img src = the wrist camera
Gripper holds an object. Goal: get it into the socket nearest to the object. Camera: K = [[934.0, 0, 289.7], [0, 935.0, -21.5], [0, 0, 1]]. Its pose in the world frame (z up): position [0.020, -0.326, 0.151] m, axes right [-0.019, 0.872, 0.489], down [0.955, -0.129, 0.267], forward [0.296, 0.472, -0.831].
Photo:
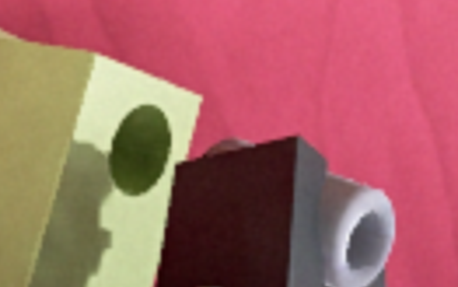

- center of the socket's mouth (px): [141, 150]
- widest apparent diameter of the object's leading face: 94 px
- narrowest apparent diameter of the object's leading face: 62 px
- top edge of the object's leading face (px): [234, 136]
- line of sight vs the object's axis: 48 degrees
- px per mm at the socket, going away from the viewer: 4.4
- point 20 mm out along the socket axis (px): [254, 174]
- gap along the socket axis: 16.5 mm
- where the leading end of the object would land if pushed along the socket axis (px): [128, 160]
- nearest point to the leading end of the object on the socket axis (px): [233, 169]
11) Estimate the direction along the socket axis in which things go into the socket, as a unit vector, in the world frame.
[0.11, -0.47, -0.87]
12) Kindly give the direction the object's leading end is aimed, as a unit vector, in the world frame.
[0.07, -0.31, -0.95]
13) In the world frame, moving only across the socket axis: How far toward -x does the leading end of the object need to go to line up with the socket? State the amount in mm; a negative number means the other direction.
0.3
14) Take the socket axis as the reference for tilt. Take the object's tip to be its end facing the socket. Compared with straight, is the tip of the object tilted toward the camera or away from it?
The tip is tilted 8° away from the camera.
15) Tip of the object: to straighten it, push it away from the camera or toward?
Toward
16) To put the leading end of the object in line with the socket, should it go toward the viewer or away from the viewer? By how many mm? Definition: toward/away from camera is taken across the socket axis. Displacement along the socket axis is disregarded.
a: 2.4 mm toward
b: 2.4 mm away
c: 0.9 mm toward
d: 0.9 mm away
b
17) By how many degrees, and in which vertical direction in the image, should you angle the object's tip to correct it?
7° down
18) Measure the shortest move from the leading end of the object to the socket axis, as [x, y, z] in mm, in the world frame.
[-0.3, 2.6, -1.4]
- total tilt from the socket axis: 11 degrees
